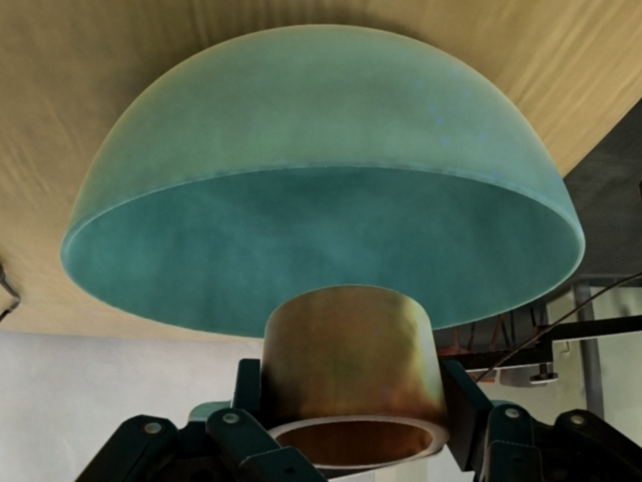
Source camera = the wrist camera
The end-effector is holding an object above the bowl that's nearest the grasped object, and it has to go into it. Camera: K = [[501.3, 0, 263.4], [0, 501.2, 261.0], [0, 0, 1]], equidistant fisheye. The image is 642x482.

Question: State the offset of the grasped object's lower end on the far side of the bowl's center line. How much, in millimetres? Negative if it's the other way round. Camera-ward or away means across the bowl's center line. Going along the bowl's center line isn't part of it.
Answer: +14.7
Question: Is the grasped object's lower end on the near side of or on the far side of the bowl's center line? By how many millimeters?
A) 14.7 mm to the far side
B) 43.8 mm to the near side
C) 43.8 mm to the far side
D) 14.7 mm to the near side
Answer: A
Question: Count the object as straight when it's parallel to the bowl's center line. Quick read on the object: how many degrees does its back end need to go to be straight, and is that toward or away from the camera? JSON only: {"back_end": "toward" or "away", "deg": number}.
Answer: {"back_end": "away", "deg": 18}
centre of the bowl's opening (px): (324, 292)
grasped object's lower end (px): (347, 327)
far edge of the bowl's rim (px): (329, 337)
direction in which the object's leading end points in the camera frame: [0.06, -0.80, 0.60]
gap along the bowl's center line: 9.3 mm
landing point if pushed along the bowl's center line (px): (346, 302)
